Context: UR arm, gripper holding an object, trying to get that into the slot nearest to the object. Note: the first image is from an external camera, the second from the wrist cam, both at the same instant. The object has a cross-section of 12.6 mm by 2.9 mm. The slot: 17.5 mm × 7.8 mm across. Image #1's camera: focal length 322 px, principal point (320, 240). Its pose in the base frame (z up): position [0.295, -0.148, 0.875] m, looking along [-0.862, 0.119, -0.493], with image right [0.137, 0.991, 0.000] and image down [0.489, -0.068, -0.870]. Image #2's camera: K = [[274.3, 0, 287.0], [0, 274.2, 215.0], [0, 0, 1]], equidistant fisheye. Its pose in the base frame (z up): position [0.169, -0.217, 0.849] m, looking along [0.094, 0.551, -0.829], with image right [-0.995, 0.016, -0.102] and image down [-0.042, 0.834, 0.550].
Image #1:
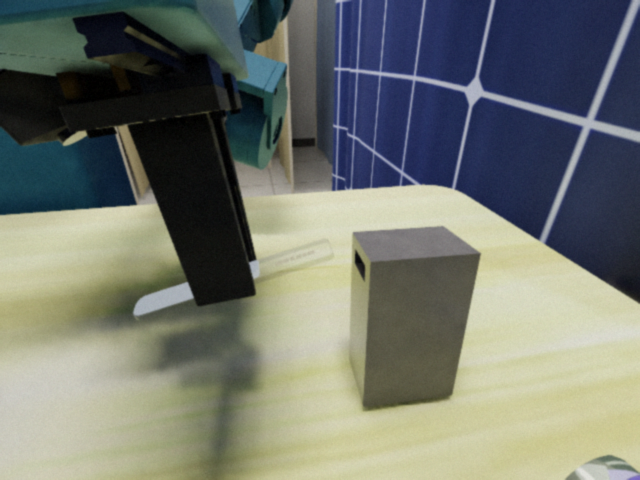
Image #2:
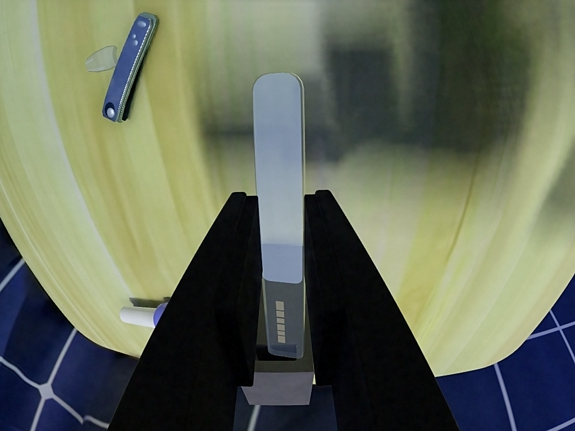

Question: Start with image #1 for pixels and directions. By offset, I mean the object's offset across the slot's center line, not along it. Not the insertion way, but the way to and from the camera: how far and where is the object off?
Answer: 0.9 mm too far from the camera

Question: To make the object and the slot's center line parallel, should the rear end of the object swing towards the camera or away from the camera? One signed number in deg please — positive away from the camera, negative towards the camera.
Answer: -6.6

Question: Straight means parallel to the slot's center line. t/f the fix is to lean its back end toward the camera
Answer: true

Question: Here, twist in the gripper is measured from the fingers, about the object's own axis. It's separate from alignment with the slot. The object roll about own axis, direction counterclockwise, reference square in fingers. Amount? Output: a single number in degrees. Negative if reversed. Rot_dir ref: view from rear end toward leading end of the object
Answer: -13.5

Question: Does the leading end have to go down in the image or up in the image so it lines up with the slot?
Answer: down

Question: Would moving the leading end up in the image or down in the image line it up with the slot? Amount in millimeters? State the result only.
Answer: down, 8.5 mm

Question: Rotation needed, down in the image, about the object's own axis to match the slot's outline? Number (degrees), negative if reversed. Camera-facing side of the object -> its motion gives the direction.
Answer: -12.8

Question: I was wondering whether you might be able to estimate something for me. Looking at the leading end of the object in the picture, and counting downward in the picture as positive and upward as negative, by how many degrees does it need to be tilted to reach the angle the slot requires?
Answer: +13.5°

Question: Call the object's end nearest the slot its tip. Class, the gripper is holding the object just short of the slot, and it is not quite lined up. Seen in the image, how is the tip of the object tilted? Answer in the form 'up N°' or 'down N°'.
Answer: up 13.5°
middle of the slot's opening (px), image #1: (359, 264)
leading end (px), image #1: (331, 247)
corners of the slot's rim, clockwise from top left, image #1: (355, 248), (365, 266), (364, 282), (354, 263)
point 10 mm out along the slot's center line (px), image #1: (337, 266)
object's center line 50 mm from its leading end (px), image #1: (221, 282)
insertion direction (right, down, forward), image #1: [0.99, -0.07, 0.12]
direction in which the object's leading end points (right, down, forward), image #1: [0.95, -0.31, 0.02]
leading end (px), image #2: (286, 354)
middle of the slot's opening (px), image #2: (275, 352)
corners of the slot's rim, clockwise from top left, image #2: (254, 344), (296, 344), (297, 360), (253, 360)
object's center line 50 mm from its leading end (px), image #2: (281, 223)
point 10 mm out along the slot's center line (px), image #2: (274, 340)
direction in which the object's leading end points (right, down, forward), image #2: [0.02, 0.95, 0.32]
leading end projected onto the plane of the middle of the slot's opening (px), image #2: (286, 367)
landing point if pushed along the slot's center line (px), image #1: (357, 245)

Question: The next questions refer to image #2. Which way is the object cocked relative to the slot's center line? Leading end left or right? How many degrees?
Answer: left, 0.9 degrees

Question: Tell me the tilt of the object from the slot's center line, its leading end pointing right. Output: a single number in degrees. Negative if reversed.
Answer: -0.9

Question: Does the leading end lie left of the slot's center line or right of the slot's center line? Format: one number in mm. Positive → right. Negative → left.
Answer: 4.0

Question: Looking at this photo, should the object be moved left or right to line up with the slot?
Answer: It should be moved left.
